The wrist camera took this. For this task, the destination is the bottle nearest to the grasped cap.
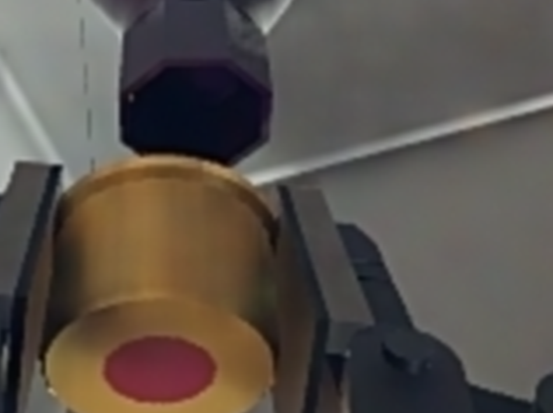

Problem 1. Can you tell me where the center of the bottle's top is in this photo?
(195, 118)
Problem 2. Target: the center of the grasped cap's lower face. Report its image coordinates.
(164, 239)
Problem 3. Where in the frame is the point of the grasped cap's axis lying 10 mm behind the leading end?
(162, 301)
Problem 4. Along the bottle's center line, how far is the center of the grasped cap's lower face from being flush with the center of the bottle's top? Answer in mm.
22.3 mm
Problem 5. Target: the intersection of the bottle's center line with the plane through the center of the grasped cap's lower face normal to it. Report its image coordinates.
(198, 226)
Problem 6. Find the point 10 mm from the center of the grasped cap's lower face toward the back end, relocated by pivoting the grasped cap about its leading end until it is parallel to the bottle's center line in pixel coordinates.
(163, 299)
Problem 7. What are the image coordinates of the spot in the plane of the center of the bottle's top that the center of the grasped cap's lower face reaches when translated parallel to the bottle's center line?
(165, 130)
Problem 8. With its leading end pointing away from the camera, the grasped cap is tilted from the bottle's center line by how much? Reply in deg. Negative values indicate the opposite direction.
-2
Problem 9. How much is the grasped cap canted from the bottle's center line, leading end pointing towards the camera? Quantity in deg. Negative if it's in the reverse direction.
2
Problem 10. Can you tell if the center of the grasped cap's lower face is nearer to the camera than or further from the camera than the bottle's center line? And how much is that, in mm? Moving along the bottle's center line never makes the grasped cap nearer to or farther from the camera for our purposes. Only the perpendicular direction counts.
2.7 mm further
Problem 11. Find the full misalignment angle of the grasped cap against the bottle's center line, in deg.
2
